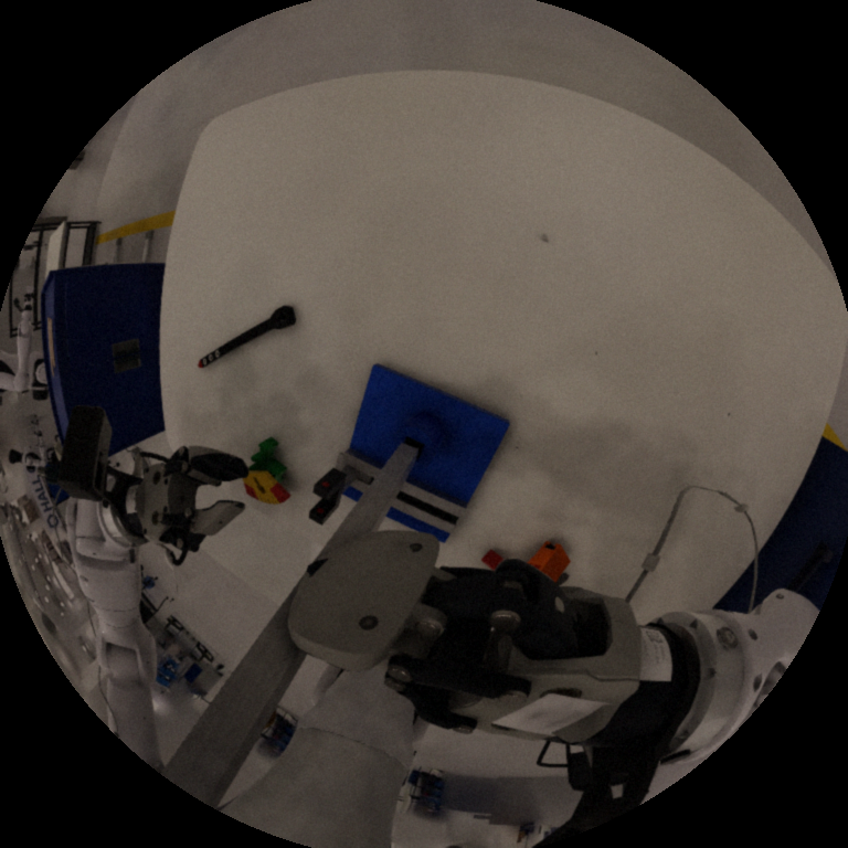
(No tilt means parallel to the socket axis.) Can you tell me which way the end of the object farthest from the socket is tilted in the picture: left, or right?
Right
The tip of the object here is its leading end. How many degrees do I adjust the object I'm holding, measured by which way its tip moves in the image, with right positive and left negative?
2°
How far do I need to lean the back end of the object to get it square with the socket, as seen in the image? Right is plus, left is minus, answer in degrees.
-2°
